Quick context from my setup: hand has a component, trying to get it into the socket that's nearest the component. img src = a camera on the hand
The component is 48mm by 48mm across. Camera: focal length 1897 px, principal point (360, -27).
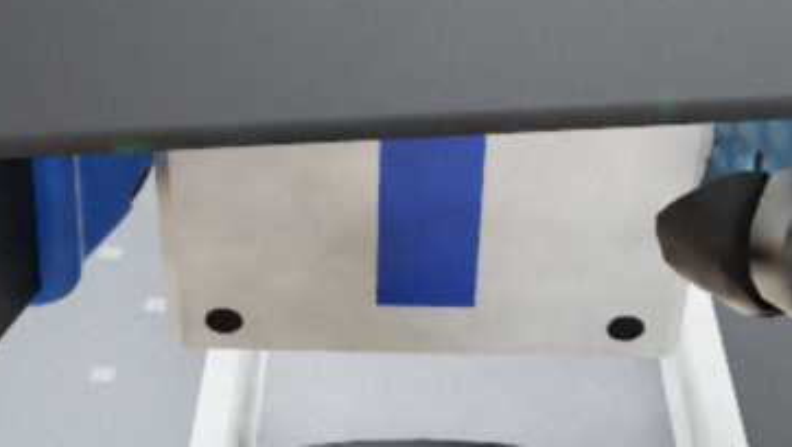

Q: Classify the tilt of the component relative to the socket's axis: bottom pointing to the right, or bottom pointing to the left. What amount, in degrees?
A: 0°
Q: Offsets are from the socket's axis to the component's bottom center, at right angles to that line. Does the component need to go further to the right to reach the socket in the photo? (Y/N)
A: Y
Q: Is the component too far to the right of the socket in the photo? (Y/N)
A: N
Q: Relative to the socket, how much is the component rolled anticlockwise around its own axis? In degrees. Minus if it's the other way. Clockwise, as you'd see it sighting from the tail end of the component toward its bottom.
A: 1
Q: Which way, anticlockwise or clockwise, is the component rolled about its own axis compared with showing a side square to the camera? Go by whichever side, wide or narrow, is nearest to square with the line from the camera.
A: anticlockwise
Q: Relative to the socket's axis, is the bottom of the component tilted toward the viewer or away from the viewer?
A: away
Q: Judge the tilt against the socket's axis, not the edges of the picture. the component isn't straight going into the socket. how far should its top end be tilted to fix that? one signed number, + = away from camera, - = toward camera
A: +15°
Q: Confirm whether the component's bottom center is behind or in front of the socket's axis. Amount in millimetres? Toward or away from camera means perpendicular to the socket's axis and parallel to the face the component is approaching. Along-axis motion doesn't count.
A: 11.3 mm in front
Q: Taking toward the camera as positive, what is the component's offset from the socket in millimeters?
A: 11.3 mm
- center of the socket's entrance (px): (466, 329)
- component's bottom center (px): (420, 182)
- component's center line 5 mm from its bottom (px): (422, 147)
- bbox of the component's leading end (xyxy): [167, 29, 678, 368]
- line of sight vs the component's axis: 45°
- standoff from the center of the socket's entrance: 25.3 mm
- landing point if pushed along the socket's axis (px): (413, 386)
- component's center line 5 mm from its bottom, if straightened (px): (422, 140)
